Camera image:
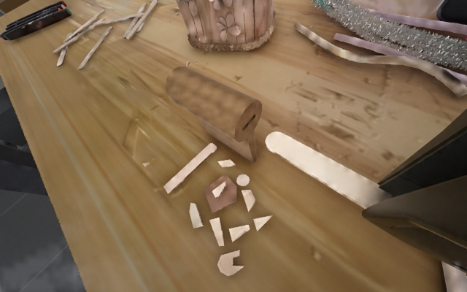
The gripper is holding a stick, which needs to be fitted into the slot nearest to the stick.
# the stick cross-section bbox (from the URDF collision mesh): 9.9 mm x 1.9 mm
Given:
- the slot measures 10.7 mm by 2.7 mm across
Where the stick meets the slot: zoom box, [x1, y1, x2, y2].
[200, 80, 330, 210]
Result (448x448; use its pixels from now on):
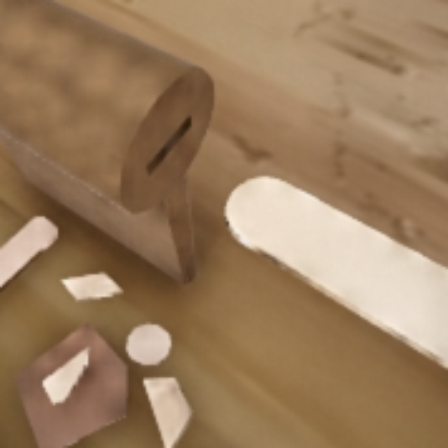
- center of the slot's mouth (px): (169, 145)
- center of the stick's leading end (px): (232, 194)
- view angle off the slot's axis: 66 degrees
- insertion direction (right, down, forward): [-0.76, -0.50, 0.41]
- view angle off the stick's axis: 74 degrees
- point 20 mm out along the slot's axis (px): (291, 212)
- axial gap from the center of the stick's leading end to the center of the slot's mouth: 12.8 mm
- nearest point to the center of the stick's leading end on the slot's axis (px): (244, 186)
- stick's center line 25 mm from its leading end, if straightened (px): (419, 299)
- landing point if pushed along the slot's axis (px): (156, 151)
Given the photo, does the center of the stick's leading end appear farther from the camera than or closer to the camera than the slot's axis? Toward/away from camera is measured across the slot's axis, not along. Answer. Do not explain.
closer
